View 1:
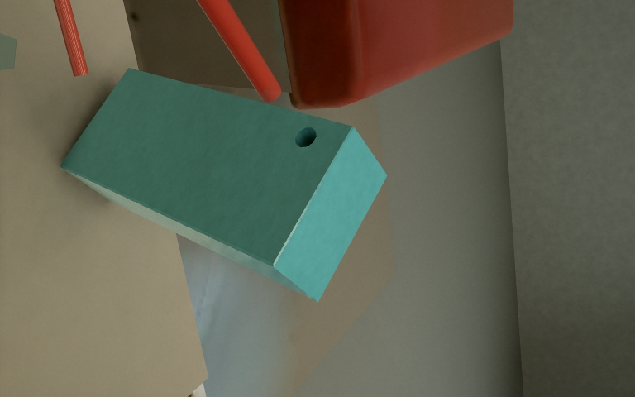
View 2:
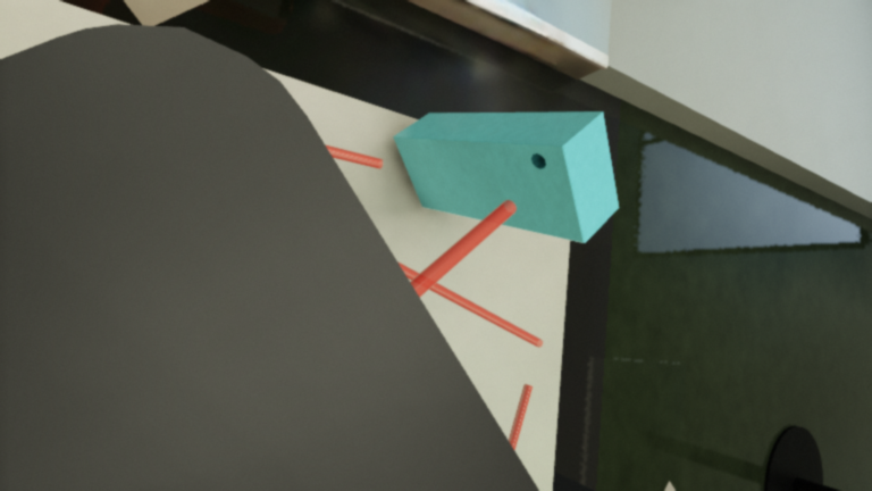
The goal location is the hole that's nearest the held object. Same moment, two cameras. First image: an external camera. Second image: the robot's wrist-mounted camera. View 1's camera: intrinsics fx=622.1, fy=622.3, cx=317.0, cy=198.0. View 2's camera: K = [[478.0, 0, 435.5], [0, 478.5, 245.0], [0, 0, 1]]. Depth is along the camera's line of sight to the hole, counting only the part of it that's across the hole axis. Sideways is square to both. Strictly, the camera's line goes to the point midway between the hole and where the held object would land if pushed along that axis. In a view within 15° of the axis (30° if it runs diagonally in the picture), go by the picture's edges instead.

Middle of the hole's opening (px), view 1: (305, 137)
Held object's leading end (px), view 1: (271, 93)
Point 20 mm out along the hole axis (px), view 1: (272, 96)
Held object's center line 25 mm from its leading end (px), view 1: (225, 20)
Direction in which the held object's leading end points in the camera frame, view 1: [0.34, 0.49, 0.80]
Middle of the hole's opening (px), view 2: (538, 161)
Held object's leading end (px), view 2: (510, 206)
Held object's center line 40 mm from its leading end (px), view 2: (438, 269)
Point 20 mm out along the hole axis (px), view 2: (507, 187)
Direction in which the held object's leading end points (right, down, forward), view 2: [0.65, -0.54, 0.53]
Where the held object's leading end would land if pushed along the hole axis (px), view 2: (553, 168)
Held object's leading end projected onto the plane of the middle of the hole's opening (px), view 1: (317, 150)
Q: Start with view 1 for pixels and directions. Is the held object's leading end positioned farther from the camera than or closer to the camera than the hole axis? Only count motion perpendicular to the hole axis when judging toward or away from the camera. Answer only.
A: Closer
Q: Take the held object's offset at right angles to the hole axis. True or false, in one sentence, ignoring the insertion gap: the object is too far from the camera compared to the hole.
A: False, it is not too far from the camera.
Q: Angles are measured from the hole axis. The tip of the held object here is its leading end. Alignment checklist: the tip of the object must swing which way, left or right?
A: right
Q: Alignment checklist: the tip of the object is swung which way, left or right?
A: left
